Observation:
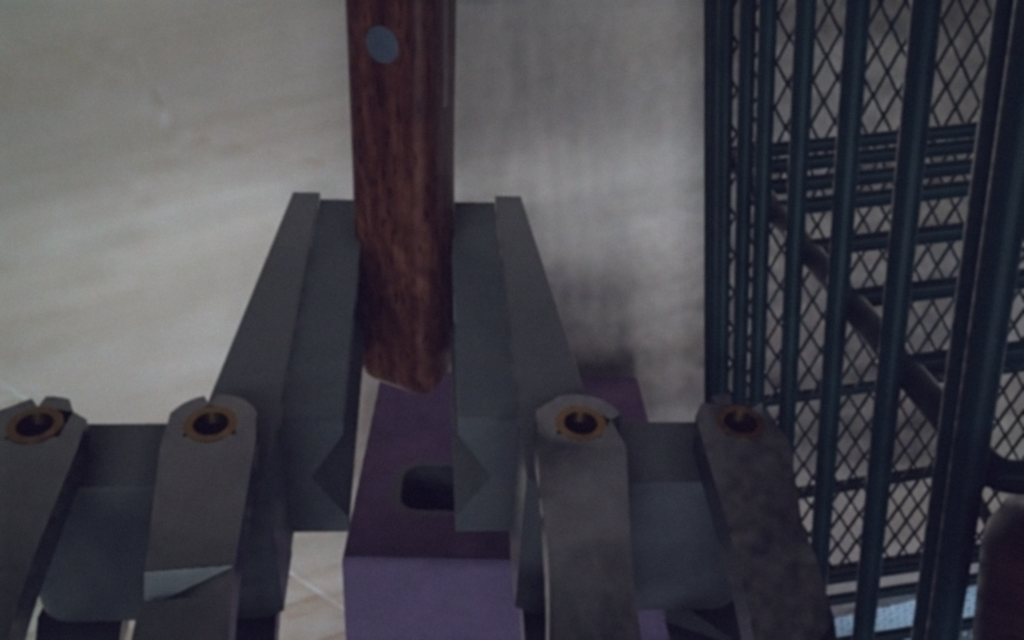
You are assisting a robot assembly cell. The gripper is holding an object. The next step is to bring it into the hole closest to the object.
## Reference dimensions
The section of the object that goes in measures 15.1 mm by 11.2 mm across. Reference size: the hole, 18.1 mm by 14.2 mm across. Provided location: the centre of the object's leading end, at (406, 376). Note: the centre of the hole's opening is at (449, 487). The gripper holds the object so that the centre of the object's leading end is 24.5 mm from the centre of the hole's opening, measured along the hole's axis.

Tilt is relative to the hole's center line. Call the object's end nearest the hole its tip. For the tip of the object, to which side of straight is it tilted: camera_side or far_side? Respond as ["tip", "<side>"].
["tip", "far_side"]
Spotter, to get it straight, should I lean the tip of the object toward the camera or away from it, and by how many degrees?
Toward the camera, 10°
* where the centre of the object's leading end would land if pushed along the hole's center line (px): (407, 489)
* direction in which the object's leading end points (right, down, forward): [-0.05, 0.81, 0.58]
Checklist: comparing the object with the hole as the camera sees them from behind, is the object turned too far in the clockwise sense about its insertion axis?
Yes
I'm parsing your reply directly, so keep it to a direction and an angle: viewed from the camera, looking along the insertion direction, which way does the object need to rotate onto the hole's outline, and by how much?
counterclockwise 25°
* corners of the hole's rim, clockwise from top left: (404, 465), (496, 467), (496, 511), (398, 509)
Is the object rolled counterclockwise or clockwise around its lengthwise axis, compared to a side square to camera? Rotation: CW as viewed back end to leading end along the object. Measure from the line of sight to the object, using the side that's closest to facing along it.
clockwise
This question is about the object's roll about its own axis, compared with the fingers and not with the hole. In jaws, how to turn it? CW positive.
-29°
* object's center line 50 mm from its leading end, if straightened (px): (403, 98)
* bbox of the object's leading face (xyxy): [366, 355, 446, 399]
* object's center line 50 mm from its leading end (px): (403, 116)
